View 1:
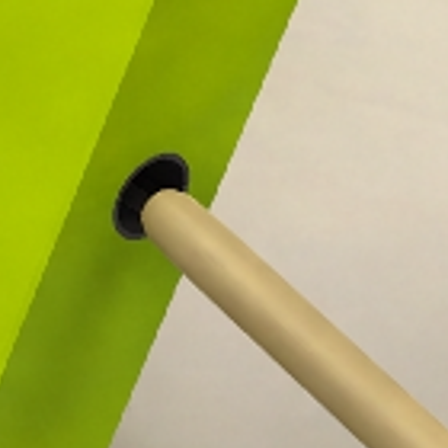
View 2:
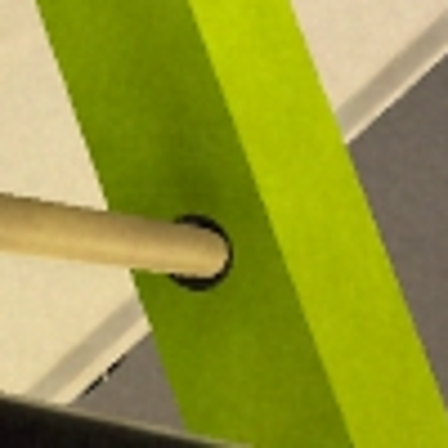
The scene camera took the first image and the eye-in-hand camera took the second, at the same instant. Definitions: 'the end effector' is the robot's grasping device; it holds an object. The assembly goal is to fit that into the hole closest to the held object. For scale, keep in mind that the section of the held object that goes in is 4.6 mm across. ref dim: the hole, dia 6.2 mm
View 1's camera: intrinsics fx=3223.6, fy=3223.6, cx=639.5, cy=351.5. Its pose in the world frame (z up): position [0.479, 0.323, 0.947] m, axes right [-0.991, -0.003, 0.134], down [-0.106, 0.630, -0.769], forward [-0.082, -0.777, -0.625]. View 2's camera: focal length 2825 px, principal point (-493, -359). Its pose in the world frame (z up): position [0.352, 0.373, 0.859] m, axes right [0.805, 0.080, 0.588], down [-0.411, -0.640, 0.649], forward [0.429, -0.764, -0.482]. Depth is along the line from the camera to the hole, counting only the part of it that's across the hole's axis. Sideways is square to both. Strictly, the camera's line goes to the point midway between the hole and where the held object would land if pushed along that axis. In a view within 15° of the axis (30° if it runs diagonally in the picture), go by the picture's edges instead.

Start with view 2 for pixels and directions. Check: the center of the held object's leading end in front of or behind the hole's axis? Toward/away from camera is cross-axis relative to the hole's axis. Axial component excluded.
In front
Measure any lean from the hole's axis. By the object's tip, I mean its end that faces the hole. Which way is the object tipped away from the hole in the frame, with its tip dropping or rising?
dropping
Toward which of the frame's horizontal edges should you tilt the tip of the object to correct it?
Toward the top edge
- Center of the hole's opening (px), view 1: (151, 196)
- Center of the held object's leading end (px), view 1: (159, 207)
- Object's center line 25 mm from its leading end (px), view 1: (385, 418)
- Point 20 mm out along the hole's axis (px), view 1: (341, 336)
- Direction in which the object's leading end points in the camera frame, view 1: [-0.68, -0.59, 0.44]
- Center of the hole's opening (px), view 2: (195, 252)
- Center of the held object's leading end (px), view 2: (210, 253)
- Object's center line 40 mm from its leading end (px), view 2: (37, 228)
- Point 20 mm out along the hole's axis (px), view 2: (120, 263)
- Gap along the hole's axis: 2.8 mm
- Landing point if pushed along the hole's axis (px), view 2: (219, 251)
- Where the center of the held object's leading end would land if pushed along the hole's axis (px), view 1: (133, 188)
